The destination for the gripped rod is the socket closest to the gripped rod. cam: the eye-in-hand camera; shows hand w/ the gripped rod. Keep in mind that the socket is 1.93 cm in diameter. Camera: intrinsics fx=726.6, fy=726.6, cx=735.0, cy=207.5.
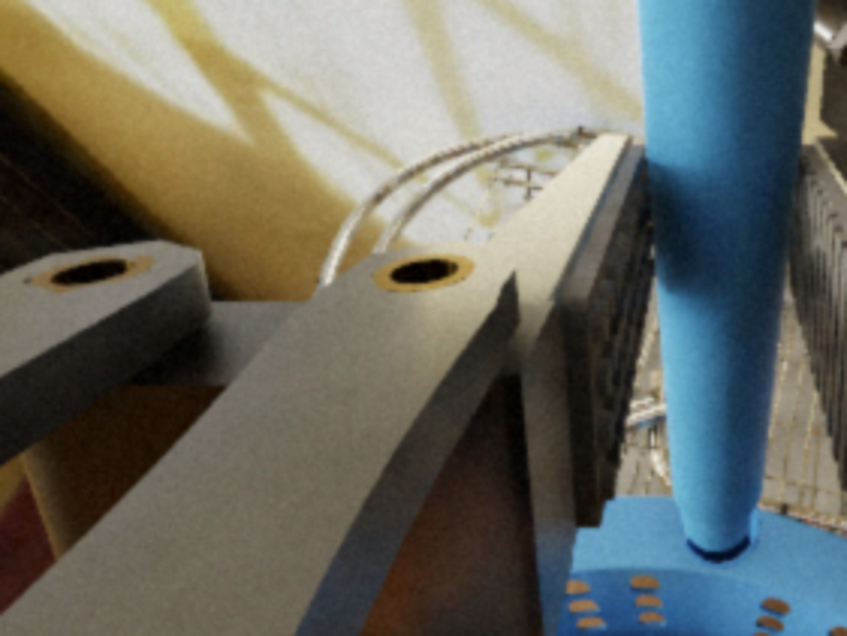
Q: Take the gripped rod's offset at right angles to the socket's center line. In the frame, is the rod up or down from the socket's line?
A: It's down from the line in the frame.

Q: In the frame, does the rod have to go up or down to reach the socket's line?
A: It has to go up in the frame.

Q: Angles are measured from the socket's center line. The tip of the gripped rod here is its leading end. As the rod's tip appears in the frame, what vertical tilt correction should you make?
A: Tip tilted up

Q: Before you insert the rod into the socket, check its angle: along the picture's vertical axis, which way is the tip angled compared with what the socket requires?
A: Down

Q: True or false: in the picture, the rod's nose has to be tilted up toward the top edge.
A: True
